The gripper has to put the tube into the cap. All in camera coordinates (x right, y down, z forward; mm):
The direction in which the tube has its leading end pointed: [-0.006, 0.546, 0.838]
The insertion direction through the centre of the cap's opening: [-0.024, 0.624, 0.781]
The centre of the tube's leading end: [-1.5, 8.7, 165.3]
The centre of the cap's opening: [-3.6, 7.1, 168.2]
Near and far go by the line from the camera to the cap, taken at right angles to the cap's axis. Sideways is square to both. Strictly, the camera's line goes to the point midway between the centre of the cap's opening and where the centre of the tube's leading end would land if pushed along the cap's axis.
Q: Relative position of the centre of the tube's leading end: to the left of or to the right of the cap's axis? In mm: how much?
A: 2 mm right
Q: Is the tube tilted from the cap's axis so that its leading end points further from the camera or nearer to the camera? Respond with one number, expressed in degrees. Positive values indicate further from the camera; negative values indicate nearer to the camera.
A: 6
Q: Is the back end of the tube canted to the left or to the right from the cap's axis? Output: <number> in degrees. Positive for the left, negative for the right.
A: 1
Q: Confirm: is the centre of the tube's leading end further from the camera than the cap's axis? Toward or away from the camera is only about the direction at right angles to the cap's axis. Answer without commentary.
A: No
